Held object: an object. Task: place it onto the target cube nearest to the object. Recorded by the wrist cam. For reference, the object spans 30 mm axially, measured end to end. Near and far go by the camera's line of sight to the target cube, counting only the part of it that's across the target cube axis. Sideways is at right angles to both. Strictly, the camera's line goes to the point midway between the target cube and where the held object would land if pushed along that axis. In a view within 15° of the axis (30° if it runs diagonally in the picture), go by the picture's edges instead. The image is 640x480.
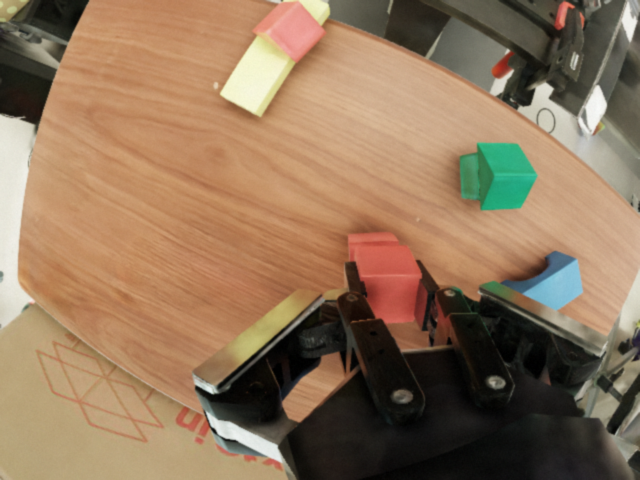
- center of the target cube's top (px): [375, 266]
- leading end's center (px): [379, 268]
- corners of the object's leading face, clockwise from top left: [354, 245], [407, 244], [402, 288], [352, 290]
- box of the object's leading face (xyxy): [352, 244, 407, 290]
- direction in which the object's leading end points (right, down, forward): [0.00, -0.43, 0.90]
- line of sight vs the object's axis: 32°
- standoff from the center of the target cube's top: 6.9 mm
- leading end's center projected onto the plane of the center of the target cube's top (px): [378, 265]
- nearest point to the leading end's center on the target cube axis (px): [376, 269]
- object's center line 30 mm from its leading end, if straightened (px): [386, 285]
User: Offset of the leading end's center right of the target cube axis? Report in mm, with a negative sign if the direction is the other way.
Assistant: 2.0
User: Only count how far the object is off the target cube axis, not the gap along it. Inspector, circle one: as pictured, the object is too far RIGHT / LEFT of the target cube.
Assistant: Right
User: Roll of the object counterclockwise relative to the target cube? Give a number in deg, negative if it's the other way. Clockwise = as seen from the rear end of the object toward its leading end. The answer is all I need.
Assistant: -4
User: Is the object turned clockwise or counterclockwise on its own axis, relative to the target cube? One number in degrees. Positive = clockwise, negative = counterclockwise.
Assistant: 4
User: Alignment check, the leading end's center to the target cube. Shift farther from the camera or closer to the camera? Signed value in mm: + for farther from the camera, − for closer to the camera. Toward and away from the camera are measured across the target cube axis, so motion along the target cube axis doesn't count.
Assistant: 0.1
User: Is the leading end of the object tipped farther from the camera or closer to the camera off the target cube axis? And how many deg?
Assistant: closer, 15°
